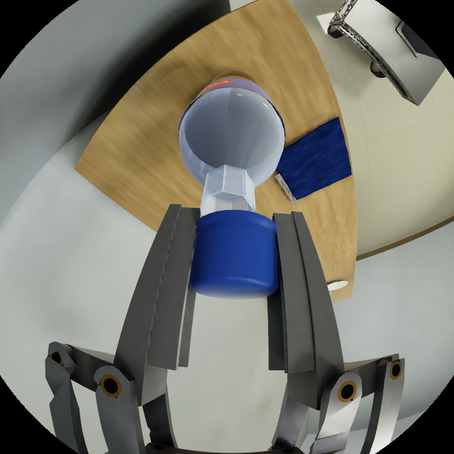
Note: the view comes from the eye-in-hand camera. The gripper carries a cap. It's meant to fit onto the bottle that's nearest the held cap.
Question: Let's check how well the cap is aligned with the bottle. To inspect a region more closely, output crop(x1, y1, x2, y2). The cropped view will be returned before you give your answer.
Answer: crop(140, 120, 350, 330)
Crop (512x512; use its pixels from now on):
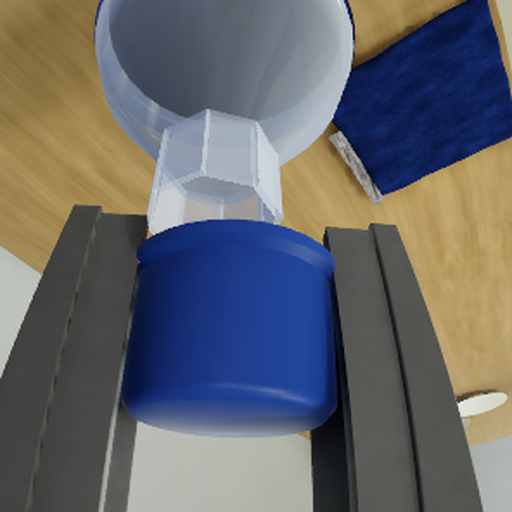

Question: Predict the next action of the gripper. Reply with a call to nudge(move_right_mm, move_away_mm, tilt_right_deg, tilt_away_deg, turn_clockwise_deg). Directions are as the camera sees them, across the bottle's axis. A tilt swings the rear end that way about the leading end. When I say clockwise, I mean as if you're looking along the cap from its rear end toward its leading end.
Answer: nudge(-4.3, 7.0, 0, -6, 0)

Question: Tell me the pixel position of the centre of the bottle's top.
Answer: (211, 222)

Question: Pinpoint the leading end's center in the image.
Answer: (233, 281)

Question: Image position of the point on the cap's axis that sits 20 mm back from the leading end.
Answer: (228, 403)

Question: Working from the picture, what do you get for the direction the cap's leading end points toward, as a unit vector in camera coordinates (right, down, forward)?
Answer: [0.05, -0.86, 0.51]

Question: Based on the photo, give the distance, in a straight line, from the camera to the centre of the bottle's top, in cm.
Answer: 9.1 cm

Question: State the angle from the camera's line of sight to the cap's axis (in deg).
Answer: 62°

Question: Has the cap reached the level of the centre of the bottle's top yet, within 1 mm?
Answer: no

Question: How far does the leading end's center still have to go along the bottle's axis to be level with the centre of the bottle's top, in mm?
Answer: 19 mm

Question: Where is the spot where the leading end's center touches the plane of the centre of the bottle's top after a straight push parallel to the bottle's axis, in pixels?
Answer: (235, 198)
